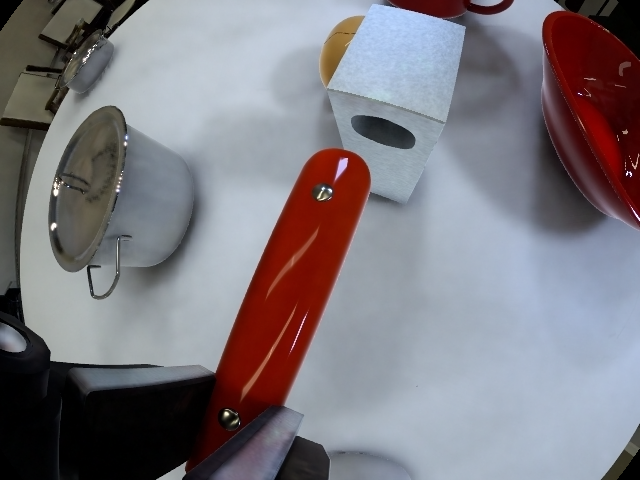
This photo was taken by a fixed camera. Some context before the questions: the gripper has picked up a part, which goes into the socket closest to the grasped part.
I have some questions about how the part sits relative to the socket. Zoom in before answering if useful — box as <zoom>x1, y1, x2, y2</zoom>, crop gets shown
<zoom>180, 10, 570, 400</zoom>
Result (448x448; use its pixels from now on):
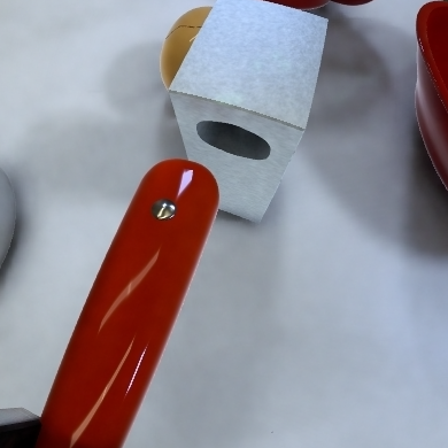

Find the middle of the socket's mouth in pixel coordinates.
[232, 140]

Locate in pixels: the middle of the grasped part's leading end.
[190, 169]

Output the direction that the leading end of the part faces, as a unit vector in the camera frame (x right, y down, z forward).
[0.35, -0.87, 0.34]

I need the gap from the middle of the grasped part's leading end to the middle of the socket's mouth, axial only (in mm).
12.8 mm

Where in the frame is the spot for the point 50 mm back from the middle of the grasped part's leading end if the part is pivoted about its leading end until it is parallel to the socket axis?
[110, 367]

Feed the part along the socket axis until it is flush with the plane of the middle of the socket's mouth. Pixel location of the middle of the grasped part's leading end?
[208, 125]

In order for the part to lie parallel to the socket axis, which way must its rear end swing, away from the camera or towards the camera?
Away

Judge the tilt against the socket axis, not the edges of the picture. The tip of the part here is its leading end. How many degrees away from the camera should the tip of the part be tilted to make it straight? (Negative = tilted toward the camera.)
-19°

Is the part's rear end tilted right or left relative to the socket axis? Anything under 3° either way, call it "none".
none

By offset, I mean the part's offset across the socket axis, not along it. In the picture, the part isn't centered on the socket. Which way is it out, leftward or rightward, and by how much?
Leftward, 7.0 mm

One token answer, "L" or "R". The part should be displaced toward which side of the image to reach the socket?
R

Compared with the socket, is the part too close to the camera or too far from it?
Too close

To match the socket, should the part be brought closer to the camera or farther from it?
Farther
